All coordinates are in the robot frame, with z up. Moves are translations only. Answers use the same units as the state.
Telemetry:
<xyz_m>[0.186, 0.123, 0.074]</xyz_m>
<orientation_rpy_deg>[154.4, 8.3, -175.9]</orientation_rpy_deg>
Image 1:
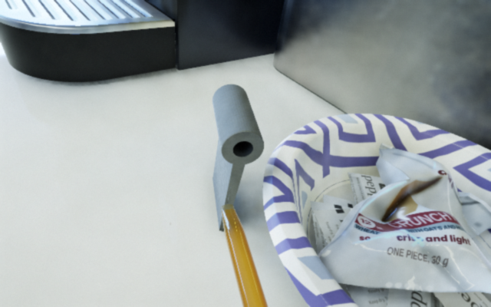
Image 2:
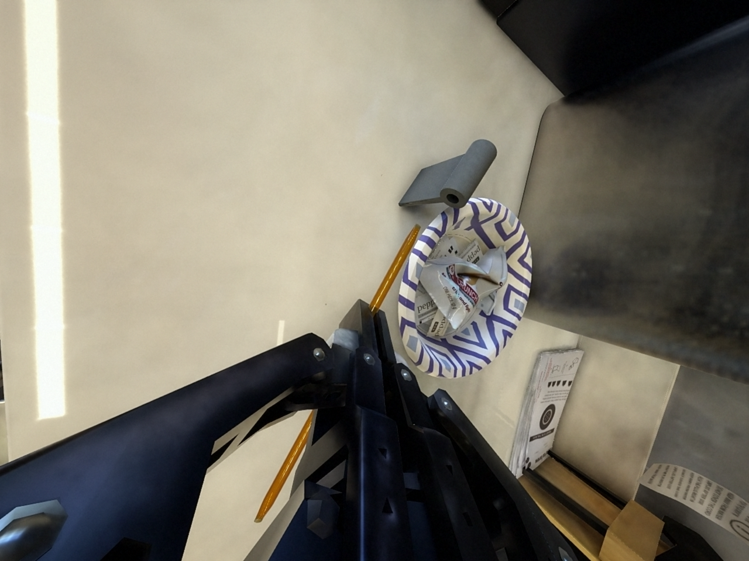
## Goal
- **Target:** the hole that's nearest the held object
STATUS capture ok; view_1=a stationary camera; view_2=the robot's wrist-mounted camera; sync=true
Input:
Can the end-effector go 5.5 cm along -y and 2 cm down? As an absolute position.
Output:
[0.186, 0.068, 0.054]
